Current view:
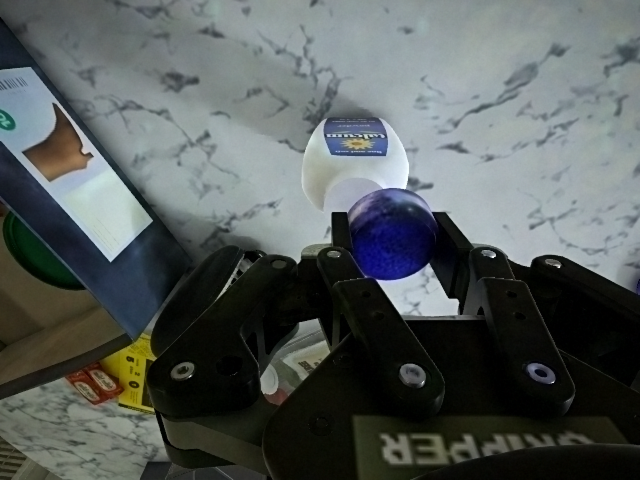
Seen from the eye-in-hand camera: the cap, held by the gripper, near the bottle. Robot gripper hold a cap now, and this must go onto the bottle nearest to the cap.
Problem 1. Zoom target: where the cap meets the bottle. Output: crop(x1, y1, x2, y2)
crop(310, 110, 540, 340)
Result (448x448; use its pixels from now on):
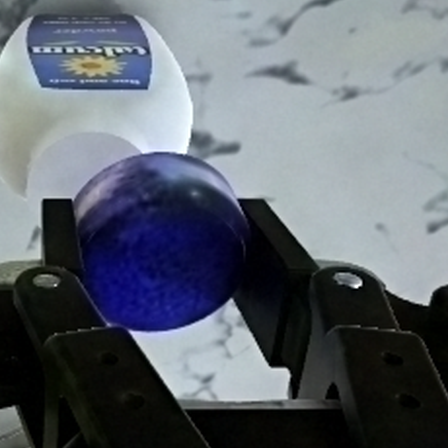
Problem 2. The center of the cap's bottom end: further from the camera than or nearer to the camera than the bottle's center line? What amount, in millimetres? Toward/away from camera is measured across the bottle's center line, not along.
Nearer, 6.1 mm
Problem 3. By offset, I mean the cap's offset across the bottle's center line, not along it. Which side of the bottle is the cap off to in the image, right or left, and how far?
Right, 14.0 mm
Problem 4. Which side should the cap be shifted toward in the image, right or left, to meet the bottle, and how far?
Left, 14.0 mm
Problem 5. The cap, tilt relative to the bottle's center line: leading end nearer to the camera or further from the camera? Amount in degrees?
Nearer, 7°
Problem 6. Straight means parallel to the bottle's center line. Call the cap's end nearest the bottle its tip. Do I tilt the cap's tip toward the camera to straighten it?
No.
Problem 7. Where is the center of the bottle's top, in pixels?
[90, 192]
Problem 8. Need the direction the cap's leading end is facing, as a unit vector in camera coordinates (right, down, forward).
[-0.01, -0.59, 0.81]
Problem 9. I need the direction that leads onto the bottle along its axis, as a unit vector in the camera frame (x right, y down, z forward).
[0.06, -0.50, 0.87]
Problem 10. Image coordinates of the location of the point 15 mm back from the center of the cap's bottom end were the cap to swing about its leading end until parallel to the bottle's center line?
[157, 260]
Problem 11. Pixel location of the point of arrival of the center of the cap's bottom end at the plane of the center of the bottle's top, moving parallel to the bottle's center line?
[137, 165]
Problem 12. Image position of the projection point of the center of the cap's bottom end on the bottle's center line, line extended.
[93, 257]
